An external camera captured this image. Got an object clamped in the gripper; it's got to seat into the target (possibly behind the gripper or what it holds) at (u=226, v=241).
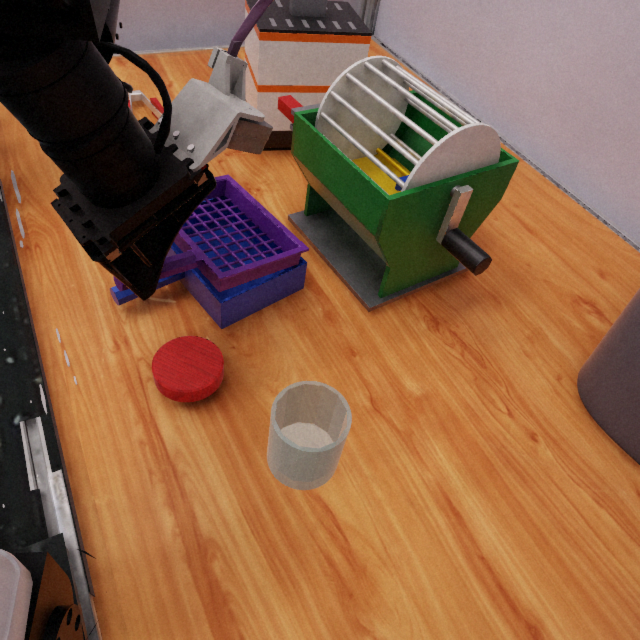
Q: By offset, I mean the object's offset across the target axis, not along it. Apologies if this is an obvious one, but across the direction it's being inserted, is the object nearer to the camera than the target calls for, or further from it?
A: nearer
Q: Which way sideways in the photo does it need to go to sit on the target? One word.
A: right
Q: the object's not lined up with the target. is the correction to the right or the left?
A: to the right
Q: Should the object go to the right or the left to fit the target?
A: It should go to the right.
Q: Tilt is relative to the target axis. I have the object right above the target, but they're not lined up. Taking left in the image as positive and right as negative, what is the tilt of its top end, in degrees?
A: -7°
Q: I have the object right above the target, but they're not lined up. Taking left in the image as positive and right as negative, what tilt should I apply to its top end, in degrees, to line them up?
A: 7°
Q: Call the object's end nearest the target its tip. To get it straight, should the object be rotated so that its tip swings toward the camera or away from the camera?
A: Away from the camera
